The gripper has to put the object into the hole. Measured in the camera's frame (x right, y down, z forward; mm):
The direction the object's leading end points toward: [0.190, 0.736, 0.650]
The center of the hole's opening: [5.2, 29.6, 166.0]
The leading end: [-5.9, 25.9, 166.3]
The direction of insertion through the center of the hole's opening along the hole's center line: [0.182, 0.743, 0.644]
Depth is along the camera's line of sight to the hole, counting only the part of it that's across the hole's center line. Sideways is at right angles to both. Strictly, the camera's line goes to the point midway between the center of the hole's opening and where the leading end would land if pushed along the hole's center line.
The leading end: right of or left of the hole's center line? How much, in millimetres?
left, 9.6 mm
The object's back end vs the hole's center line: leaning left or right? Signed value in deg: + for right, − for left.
-1
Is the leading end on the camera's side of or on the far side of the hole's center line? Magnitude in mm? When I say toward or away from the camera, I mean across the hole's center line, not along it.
far side, 4.8 mm
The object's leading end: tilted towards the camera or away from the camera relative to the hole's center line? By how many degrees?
0 deg
